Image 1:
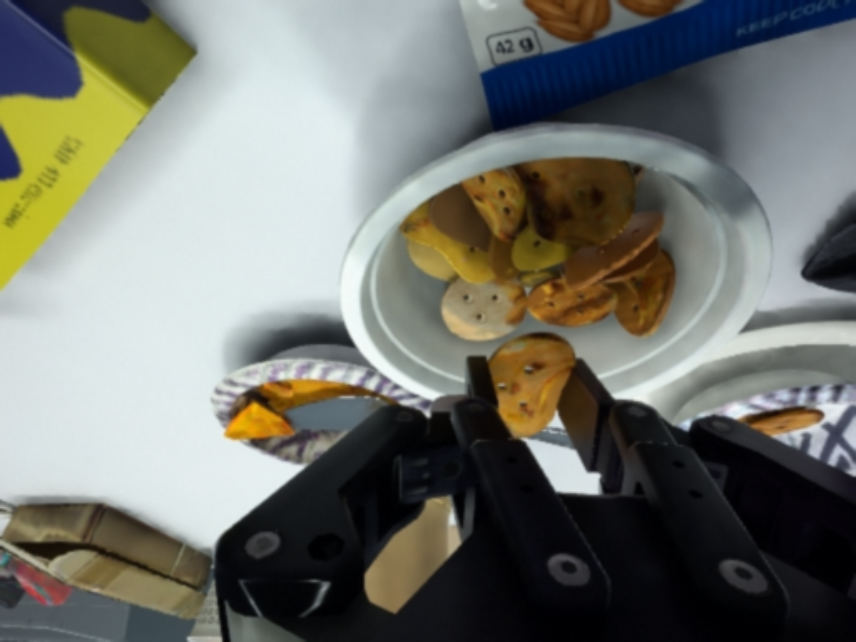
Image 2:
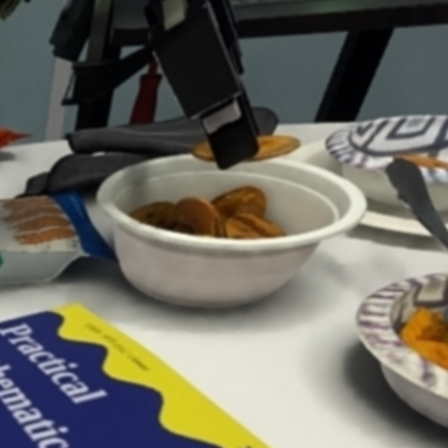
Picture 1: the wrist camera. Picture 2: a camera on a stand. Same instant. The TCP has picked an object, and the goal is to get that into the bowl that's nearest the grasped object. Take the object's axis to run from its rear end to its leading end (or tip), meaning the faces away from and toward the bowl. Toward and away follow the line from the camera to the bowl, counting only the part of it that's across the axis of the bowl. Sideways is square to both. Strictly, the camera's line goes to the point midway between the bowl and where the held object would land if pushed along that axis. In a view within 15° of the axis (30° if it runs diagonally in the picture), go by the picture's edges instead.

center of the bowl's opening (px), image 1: (540, 319)
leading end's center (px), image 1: (519, 385)
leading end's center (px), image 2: (242, 152)
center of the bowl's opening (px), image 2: (223, 193)
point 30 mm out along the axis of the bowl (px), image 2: (239, 145)
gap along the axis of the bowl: 28.6 mm
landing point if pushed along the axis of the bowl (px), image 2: (227, 199)
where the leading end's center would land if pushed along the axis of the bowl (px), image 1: (514, 322)
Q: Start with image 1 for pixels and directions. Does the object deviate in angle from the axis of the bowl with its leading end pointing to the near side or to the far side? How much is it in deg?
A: far side, 8°
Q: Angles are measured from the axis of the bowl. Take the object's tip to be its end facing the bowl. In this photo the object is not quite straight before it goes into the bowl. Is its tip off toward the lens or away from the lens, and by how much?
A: Away from the lens, 8°
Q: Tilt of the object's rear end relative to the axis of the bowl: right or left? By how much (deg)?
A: left, 3°
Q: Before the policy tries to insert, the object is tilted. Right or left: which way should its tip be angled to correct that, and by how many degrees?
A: Left, 3 degrees
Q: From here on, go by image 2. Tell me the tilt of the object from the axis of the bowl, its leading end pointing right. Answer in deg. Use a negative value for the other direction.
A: +6
